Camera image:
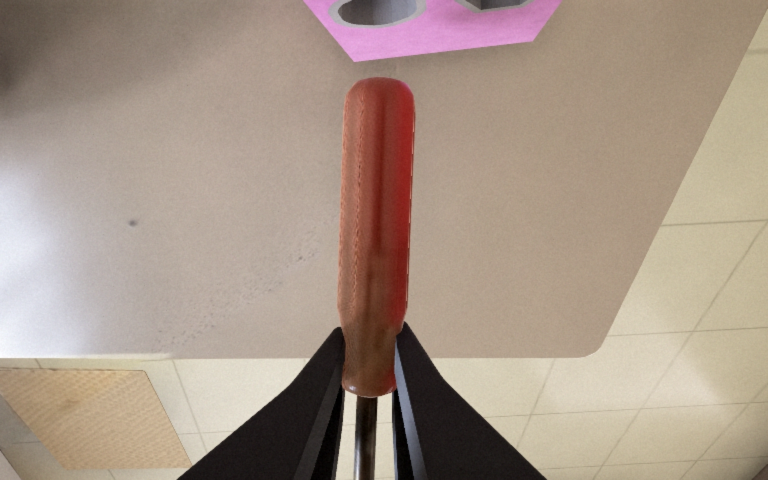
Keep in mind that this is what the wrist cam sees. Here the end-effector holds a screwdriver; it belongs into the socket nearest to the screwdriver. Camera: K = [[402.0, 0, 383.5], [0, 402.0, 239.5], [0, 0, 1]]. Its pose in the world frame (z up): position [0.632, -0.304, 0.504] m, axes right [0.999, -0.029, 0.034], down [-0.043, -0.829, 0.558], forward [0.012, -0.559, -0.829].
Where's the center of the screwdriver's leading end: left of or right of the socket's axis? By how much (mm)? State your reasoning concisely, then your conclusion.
Leading end at (381, 80), socket at (377, 10)
Gap along the axis ≈ 16.0 mm
Pushed straight in, it lands at (376, 10)
Its miss has a component of 1.3 px left
Scale that way ≈ 4.13 px/mm
Offset = 1.3 / 4.13 = 0.3 mm
Answer: 0.3 mm left
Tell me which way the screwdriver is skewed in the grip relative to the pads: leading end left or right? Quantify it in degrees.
0 degrees
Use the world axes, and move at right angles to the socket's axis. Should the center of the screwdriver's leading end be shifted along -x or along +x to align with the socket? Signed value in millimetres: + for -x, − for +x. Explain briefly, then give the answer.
Move right ≈ 0.3 mm, along [1.00, 0.04, 0.01]
Move farther from the camera ≈ 0.2 mm, along [0.03, -0.41, -0.91]
x: 0.3 × 1.0 + 0.2 × 0.03 = 0.3 mm
Answer: -0.3
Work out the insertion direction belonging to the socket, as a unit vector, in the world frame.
[-0.03, 0.91, -0.41]
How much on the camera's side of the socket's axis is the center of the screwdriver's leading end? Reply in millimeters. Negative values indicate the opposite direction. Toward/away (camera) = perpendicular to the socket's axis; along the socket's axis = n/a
+0.2
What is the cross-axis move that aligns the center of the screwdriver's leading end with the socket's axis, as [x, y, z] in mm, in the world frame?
[0.3, -0.1, -0.2]
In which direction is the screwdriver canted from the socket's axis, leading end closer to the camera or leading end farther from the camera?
Farther
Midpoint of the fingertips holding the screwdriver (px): (370, 340)
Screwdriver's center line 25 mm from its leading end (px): (377, 181)
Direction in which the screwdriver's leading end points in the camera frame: [0.04, -1.00, -0.04]
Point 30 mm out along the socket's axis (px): (386, 137)
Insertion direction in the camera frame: [-0.07, -0.98, -0.17]
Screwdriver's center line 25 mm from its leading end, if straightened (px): (388, 181)
